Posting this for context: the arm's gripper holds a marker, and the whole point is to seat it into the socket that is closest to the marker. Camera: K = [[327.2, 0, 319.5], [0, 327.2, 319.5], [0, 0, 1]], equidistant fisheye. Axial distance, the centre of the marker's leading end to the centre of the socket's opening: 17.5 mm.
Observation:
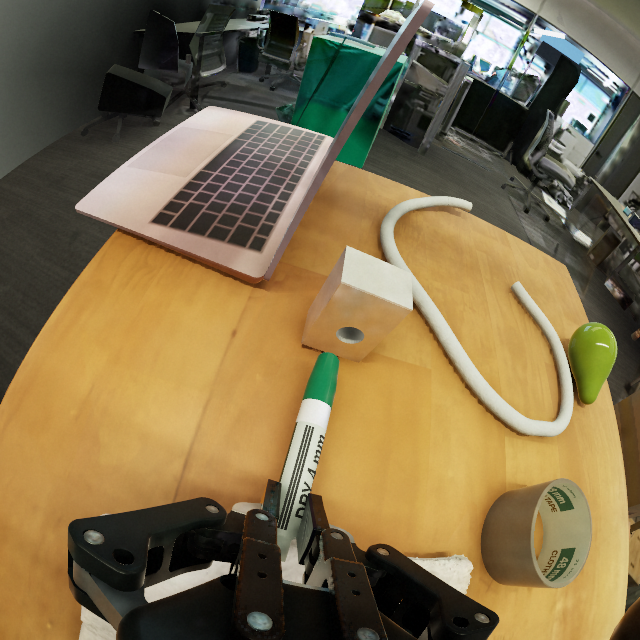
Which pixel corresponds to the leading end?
(329, 357)
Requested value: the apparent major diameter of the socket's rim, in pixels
28 px
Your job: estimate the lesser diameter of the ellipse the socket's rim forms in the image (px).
16 px
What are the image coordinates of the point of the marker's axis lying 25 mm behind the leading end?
(319, 392)
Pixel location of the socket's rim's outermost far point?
(348, 343)
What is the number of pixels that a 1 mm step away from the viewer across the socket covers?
0.9
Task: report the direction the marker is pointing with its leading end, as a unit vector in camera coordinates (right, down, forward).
[0.25, -0.75, 0.62]
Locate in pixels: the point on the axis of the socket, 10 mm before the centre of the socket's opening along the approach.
(348, 348)
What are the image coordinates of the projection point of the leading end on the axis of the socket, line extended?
(347, 358)
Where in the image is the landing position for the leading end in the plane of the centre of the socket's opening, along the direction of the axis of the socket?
(332, 334)
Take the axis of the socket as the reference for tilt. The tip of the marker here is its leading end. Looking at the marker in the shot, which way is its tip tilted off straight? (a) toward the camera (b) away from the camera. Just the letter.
b
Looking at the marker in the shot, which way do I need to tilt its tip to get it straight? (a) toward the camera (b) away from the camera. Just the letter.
a
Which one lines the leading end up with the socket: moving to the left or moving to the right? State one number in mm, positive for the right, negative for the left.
11.2
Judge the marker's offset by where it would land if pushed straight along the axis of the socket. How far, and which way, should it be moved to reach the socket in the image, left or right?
11.2 mm right
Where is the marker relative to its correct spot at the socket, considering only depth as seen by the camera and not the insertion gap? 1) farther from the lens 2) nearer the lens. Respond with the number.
1
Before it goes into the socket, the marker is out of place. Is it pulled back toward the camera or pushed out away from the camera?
Pushed out
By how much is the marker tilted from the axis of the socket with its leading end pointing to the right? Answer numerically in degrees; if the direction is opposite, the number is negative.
6
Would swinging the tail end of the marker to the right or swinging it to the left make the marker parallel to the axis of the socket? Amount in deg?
right, 6°
